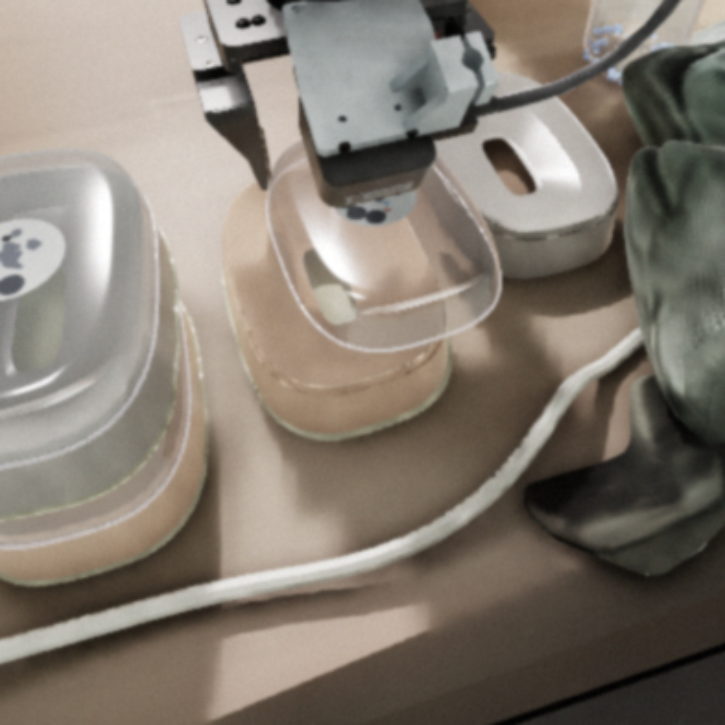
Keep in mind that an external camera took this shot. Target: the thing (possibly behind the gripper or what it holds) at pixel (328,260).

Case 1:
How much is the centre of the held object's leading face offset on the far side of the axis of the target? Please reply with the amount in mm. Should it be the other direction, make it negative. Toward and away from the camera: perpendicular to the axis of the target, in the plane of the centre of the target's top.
+7.5
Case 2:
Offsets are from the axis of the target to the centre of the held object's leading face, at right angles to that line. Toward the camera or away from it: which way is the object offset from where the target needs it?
Away
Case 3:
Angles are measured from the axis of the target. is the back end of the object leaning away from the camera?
yes
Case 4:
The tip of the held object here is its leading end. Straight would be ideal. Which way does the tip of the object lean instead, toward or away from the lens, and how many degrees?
Toward the lens, 4°
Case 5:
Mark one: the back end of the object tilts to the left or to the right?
left
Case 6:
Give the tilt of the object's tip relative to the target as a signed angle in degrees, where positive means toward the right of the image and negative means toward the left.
+2°
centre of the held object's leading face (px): (376, 233)
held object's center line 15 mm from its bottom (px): (375, 209)
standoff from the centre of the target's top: 9.6 mm
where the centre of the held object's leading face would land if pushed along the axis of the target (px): (376, 246)
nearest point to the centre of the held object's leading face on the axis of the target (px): (327, 246)
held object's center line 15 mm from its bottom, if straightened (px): (376, 211)
